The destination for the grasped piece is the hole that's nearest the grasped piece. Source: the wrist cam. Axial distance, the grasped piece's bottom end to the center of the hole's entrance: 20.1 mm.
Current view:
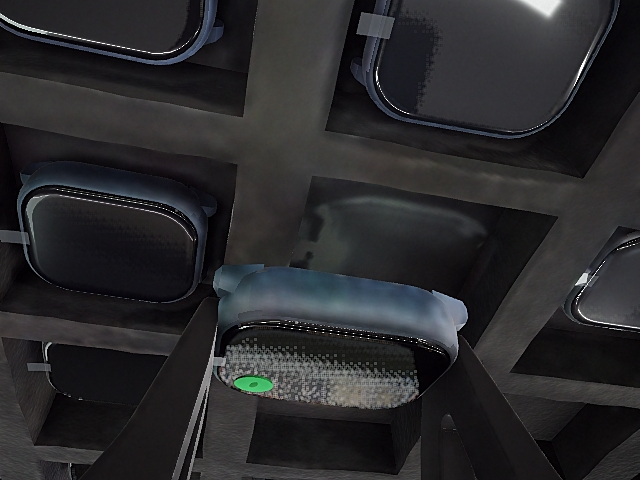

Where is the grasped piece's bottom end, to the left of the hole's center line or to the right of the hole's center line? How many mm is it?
Left, 16 mm

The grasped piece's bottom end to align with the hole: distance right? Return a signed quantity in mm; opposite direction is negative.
+16

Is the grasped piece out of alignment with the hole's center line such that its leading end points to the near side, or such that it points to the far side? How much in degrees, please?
Near side, 12°
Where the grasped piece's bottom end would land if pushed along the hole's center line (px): (327, 246)

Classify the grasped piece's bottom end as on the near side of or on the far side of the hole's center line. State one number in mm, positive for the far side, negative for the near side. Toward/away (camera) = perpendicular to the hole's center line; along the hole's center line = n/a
-17

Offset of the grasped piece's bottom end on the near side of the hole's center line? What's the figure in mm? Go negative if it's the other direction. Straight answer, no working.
+17
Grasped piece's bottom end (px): (330, 309)

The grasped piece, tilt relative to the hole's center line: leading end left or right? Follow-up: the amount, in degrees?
Right, 5°

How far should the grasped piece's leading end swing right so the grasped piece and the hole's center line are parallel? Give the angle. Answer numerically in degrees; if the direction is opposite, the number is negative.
-5
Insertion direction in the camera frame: [-0.02, -0.64, 0.76]
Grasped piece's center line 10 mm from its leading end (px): (328, 354)
